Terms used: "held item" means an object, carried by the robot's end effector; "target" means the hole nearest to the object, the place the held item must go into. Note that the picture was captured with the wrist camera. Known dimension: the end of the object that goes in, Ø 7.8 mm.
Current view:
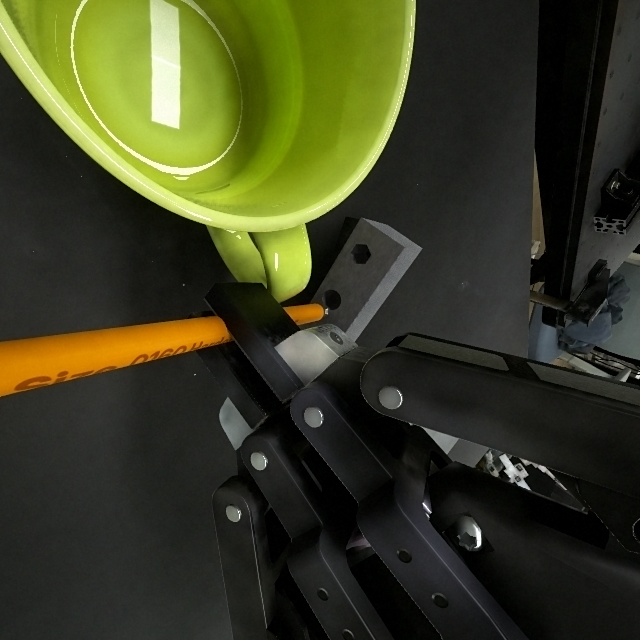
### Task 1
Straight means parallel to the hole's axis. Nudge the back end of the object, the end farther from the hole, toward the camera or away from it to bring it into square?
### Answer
Away from it
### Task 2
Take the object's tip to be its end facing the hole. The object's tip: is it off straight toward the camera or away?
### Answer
Away, by 3°.
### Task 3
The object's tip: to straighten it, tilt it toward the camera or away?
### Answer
Toward, by 3°.
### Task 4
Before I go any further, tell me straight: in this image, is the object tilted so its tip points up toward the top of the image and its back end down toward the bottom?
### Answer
No
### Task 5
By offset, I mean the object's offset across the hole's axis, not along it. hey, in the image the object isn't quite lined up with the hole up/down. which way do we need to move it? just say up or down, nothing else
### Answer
up
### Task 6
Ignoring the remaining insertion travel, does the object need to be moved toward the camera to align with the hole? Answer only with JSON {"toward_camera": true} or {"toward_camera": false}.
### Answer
{"toward_camera": true}
